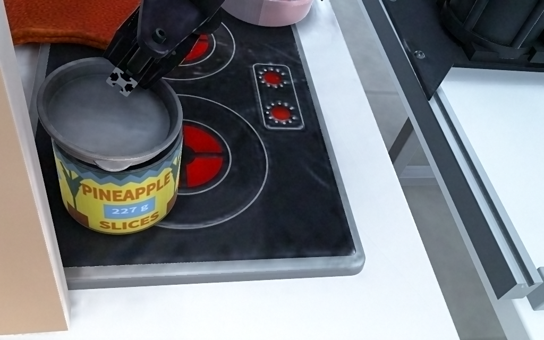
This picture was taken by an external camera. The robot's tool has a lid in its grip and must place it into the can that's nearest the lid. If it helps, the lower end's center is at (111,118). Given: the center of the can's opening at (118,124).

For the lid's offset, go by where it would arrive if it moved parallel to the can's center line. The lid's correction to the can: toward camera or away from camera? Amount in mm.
Away from camera, 3 mm.
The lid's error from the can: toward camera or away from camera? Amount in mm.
Toward camera, 3 mm.
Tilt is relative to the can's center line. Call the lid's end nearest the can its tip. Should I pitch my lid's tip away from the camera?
No.
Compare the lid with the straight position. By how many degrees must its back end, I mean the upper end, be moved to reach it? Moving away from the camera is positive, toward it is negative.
+1.9°
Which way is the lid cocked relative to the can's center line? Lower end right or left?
left
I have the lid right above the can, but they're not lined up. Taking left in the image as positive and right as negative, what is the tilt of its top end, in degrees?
-6.8°
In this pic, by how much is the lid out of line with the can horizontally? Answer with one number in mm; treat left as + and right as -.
+3 mm
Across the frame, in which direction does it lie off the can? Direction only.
left
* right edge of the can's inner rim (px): (179,123)
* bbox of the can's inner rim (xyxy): [54, 83, 179, 171]
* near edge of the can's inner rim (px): (121,171)
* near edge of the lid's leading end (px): (112,167)
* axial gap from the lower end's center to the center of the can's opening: 7 mm
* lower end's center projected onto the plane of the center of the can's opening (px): (111,129)
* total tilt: 7.1°
